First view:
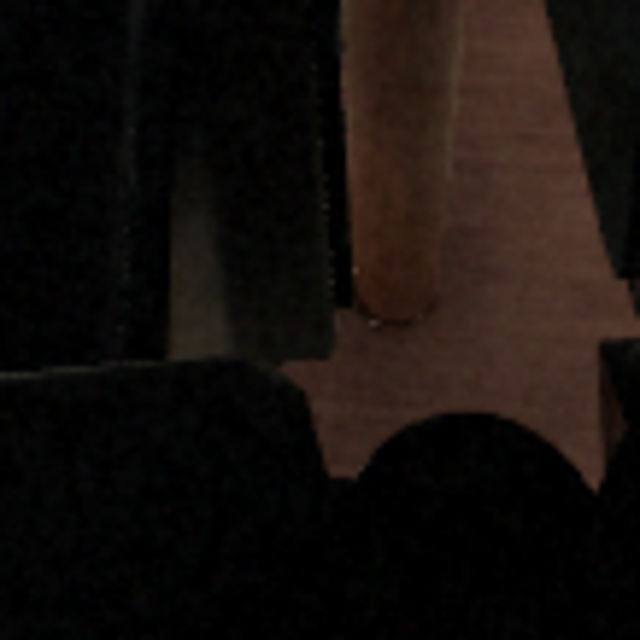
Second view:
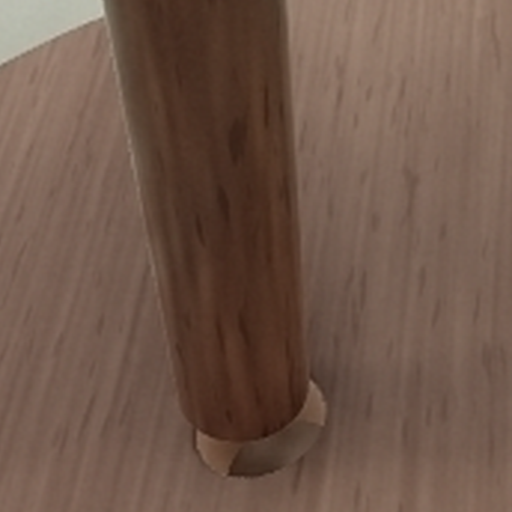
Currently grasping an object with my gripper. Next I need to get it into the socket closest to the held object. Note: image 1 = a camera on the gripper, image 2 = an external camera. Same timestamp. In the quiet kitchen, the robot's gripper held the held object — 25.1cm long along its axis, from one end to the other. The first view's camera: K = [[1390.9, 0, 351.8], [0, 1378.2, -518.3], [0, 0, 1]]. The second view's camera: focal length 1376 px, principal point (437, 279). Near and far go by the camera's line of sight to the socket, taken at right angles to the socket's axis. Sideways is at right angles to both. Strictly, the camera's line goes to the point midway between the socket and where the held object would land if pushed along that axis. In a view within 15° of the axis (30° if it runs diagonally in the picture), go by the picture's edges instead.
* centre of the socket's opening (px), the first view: (392, 278)
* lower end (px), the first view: (397, 275)
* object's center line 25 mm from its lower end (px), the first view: (398, 220)
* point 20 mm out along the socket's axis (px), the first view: (390, 274)
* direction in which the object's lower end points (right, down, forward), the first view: [0.02, 0.70, 0.71]
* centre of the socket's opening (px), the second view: (258, 416)
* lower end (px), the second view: (243, 391)
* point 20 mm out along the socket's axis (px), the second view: (189, 281)
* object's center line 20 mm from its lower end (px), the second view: (225, 248)
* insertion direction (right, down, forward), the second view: [0.19, 0.64, 0.74]
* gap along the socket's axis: 5.2 mm
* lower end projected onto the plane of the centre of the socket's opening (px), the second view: (259, 422)
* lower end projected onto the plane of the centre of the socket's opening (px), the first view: (397, 276)

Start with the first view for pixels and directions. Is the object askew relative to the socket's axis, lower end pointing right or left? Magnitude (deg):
1° left

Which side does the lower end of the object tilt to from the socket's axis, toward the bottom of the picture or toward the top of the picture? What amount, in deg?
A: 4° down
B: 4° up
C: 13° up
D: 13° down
D

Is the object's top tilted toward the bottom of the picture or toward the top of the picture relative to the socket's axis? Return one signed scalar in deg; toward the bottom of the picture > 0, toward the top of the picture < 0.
-13

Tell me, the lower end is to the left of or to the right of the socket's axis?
right

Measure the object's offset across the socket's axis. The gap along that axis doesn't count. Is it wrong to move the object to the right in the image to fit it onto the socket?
Yes

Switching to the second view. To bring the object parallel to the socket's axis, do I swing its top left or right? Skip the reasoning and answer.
left
